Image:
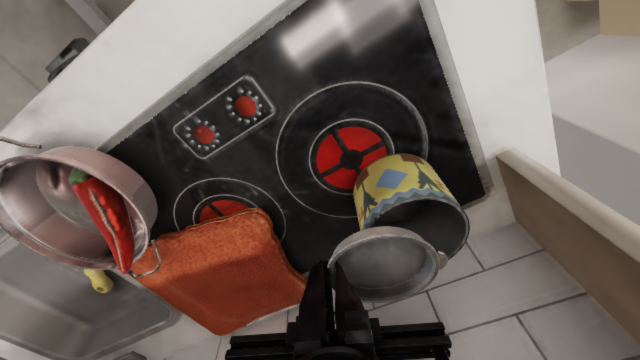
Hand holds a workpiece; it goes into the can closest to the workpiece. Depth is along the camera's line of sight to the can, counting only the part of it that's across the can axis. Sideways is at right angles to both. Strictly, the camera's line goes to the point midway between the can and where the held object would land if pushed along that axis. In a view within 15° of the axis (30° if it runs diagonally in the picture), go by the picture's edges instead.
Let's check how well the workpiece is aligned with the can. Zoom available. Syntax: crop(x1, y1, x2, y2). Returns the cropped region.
crop(260, 50, 570, 360)
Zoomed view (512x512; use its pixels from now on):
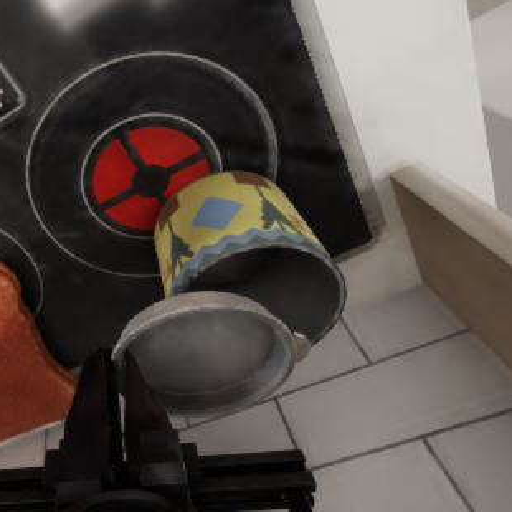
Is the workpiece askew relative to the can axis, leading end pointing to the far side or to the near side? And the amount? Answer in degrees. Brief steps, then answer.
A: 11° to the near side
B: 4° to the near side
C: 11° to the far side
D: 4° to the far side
If it were straight, the workpiece would be seen about 50° from end-on
It's seen about 54° from end-on
Its tail end leans 54 - 50 = 4° to the far side, so its leading end points to the near side
Answer: B
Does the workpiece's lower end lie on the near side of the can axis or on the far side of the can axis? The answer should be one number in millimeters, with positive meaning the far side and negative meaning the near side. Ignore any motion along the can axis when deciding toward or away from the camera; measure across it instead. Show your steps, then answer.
Leading end at (196, 346), can at (256, 311)
Gap along the axis ≈ 6.0 mm
Pushed straight in, it lands at (193, 333)
Its miss has a component of 4.2 px to the far side
Scale that way ≈ 1.86 px/mm
Offset = 4.2 / 1.86 = 2.3 mm
Answer: 2.3
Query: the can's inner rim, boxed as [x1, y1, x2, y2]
[176, 247, 339, 364]
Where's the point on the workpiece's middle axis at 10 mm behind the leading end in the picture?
(202, 369)
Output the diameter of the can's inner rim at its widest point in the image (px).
166 px
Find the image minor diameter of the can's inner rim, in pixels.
112 px
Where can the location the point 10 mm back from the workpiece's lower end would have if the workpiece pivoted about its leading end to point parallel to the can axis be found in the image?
(202, 368)
